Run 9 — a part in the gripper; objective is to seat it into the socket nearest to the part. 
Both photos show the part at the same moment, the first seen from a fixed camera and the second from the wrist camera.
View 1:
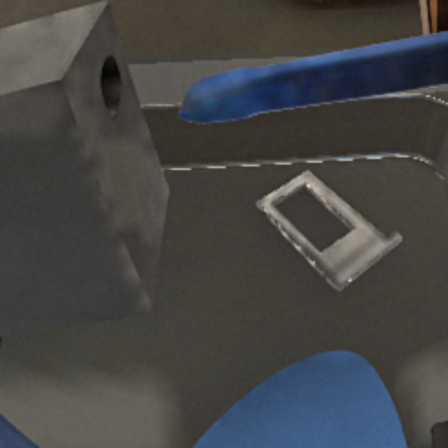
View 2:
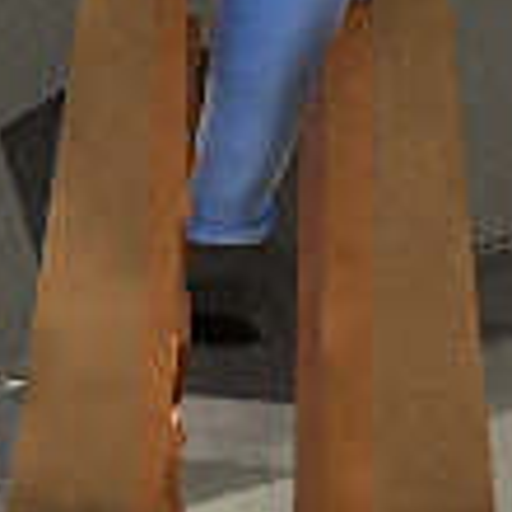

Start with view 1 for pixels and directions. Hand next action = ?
Shift the part 0.4 cm toward the top of the picture and 0.3 cm toward the viewer. Then guide it straight in.
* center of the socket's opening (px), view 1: (111, 83)
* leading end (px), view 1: (180, 103)
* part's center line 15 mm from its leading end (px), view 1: (306, 79)
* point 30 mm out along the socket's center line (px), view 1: (367, 26)
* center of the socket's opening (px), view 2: (215, 312)
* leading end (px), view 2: (213, 233)
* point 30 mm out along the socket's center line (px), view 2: (238, 206)
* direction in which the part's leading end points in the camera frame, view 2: [-0.04, 0.30, 0.95]
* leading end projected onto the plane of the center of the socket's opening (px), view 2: (209, 256)
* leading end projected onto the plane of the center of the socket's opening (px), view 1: (124, 116)
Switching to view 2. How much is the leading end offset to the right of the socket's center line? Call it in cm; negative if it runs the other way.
-0.1
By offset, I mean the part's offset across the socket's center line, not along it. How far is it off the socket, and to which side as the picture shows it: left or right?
1 mm to the left
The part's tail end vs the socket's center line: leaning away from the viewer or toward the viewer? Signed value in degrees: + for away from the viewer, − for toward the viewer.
+1
